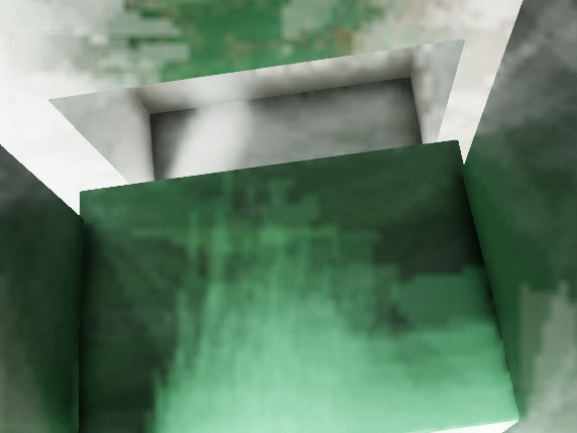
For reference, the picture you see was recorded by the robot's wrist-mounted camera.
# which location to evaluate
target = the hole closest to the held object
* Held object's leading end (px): (287, 233)
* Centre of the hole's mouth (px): (278, 143)
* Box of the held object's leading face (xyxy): [78, 138, 458, 298]
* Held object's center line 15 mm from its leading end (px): (301, 359)
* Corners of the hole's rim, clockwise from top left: (46, 99), (465, 38), (428, 172), (156, 211)
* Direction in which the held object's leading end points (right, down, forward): [-0.12, -0.91, 0.40]
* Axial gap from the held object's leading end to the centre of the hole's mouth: 12 mm
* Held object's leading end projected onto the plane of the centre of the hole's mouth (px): (276, 143)

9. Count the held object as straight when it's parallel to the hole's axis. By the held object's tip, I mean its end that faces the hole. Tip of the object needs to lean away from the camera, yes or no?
No

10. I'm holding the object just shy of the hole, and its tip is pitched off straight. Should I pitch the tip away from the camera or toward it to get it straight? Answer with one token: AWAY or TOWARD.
TOWARD

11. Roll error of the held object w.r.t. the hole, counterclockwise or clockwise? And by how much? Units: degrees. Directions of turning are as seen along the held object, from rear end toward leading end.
0 deg

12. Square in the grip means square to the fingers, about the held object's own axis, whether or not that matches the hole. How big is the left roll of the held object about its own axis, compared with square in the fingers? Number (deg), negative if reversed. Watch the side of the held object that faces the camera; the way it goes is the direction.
0

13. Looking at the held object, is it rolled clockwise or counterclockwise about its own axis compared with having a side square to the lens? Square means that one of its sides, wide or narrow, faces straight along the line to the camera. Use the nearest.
Counterclockwise

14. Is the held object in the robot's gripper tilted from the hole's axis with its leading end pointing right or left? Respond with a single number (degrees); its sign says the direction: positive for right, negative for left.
1
